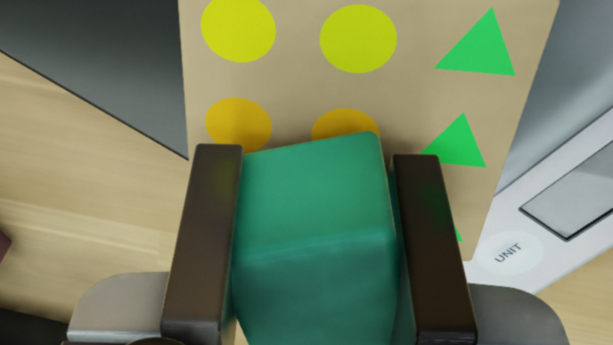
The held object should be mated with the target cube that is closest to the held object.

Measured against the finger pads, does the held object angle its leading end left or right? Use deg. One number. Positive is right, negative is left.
0

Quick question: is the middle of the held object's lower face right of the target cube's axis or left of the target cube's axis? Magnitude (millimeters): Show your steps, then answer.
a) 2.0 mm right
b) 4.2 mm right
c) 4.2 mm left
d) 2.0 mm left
Leading end at (315, 197), target cube at (345, 136)
Gap along the axis ≈ 5.3 mm
Pushed straight on, it lands at (317, 177)
Its miss has a component of 24.0 px left
Scale that way ≈ 5.7 px/mm
Offset = 24.0 / 5.7 = 4.2 mm
=> c

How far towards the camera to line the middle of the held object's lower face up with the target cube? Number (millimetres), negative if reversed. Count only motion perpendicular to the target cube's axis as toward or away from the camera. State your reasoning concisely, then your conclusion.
Leading end at (315, 197), target cube at (345, 136)
Gap along the axis ≈ 5.3 mm
Pushed straight on, it lands at (317, 177)
Its miss has a component of 43.6 px farther from the camera
Scale that way ≈ 4.44 px/mm
Offset = 43.6 / 4.44 = 9.8 mm
=> 9.8

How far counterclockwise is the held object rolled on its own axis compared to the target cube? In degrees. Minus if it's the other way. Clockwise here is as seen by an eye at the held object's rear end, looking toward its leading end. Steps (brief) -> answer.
Across its leading end, its midline runs from (245, 209) to (388, 184)
Matched to the target cube, that would run from (242, 193) to (388, 200)
So it's rolled about 17° counterclockwise
=> 17

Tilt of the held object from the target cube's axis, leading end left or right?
Left

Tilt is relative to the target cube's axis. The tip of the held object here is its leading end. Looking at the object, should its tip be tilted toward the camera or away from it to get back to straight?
toward

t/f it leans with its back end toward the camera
true

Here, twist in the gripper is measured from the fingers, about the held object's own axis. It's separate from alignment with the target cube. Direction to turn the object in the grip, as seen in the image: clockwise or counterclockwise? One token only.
clockwise
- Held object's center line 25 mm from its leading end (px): (318, 307)
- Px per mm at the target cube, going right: 5.9
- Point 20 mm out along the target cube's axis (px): (340, 217)
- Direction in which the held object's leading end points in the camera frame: [0.02, -0.64, 0.77]
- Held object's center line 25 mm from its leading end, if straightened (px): (303, 310)
